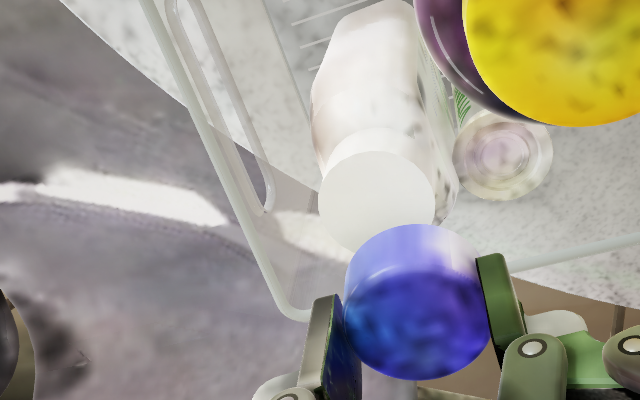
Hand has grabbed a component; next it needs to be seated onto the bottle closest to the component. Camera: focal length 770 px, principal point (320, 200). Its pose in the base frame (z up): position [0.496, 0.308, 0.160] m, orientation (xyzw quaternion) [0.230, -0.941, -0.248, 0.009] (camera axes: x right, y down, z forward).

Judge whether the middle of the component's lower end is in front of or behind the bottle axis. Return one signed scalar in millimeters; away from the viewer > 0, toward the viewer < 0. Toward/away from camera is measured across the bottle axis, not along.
7.3
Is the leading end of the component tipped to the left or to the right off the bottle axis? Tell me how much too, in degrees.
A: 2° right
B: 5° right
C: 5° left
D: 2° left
D
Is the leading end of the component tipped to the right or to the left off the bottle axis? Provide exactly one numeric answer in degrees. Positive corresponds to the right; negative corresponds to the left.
-2
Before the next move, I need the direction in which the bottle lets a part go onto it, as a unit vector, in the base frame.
[0.00, 0.00, -1.00]
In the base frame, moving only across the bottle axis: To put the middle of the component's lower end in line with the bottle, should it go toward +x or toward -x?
+x
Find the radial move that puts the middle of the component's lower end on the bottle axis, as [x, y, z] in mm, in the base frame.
[13.5, -1.2, 0.0]
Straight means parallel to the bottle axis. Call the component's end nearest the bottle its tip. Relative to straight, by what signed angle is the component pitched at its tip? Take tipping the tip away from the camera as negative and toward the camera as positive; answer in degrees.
+5°
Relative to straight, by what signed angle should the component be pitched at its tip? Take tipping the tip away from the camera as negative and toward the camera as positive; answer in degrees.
-5°
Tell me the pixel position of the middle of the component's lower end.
(415, 283)
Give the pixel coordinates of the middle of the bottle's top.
(376, 206)
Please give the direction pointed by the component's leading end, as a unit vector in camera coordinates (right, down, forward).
[0.06, -0.55, 0.83]
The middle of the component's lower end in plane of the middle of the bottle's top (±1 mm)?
no
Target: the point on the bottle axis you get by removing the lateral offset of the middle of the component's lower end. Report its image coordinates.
(373, 259)
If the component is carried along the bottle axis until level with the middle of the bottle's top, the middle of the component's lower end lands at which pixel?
(414, 228)
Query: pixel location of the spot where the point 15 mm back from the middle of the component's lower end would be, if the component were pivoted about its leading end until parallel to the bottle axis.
(416, 317)
